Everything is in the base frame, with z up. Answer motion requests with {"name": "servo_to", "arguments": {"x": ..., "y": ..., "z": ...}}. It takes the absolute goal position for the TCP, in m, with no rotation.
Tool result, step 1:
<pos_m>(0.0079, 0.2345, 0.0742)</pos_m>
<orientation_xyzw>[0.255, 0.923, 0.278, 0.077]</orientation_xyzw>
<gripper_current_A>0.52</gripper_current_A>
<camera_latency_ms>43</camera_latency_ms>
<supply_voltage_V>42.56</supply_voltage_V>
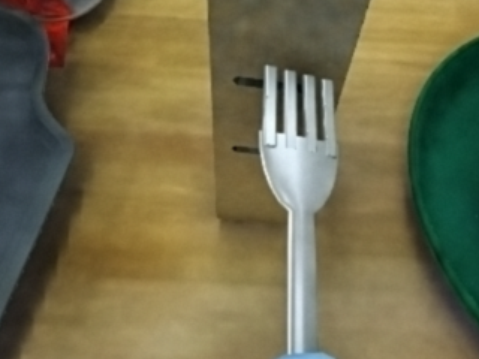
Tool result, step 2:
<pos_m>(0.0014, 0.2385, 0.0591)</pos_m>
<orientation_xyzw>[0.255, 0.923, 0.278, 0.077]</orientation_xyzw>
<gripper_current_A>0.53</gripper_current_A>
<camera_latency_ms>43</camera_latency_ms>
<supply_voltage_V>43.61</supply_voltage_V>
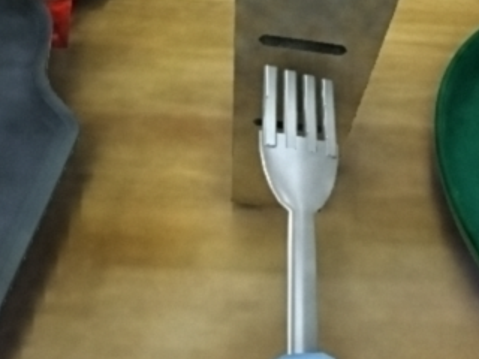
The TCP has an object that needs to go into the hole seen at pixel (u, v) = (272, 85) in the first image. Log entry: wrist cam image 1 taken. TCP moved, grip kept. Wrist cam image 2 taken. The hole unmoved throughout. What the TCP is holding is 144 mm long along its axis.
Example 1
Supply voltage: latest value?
43.61 V

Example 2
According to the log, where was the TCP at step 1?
(0.0079, 0.2345, 0.0742)
